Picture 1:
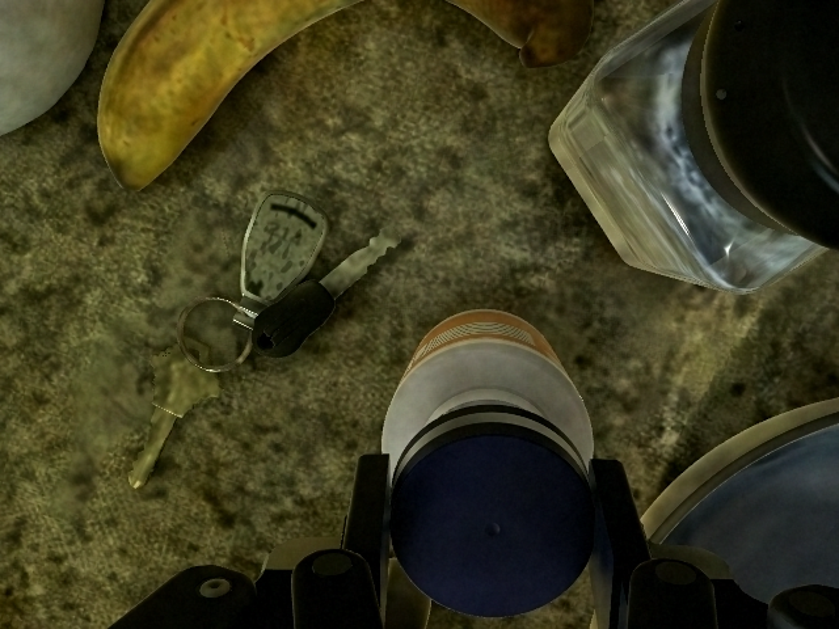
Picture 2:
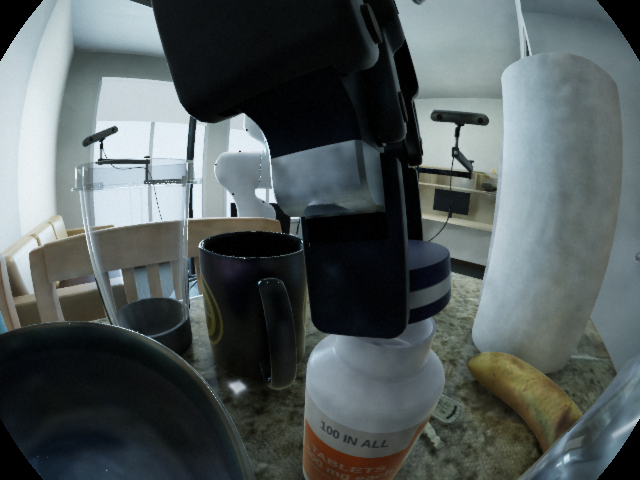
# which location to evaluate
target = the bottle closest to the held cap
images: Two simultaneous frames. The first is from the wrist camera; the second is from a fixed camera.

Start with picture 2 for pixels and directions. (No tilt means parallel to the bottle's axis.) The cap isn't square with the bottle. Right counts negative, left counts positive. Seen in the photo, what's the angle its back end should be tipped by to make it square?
-10°
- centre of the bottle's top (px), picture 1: (487, 472)
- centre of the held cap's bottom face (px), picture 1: (490, 495)
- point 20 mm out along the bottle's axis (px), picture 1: (489, 503)
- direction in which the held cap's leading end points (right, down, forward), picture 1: [0.04, -0.28, 0.96]
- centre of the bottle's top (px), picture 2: (388, 318)
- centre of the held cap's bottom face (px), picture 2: (385, 294)
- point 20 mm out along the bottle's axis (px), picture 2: (398, 258)
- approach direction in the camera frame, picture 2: [-0.06, 0.97, 0.23]
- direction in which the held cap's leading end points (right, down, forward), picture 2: [0.11, 0.98, 0.17]
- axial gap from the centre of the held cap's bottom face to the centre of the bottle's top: 8.1 mm
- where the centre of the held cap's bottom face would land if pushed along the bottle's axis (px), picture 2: (381, 317)
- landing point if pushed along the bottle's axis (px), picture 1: (489, 483)

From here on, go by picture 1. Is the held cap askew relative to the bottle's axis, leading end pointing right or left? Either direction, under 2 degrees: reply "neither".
neither

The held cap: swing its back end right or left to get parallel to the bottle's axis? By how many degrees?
left, 1 degree
